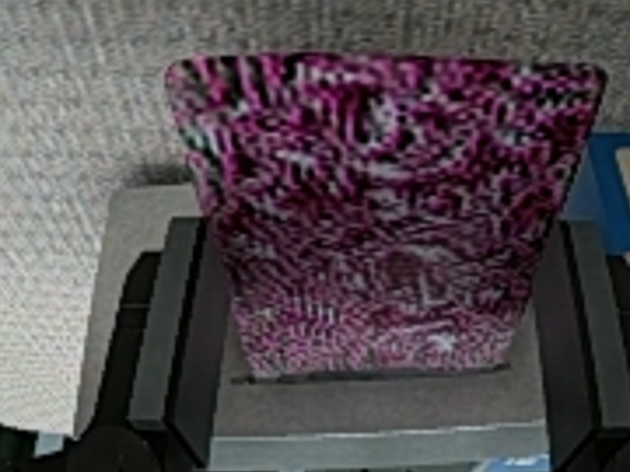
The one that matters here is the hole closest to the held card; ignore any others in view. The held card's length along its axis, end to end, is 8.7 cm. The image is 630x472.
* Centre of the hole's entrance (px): (371, 373)
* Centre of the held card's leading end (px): (379, 370)
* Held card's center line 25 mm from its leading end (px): (381, 315)
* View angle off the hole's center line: 22°
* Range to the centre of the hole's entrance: 15.3 cm
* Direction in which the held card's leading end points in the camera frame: [0.08, 0.55, 0.83]
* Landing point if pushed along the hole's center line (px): (379, 373)

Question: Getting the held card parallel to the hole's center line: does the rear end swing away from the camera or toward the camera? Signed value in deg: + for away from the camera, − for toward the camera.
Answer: -3

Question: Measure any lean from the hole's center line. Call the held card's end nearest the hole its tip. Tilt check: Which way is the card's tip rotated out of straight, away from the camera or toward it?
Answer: The tip is rotated 3° toward the camera.
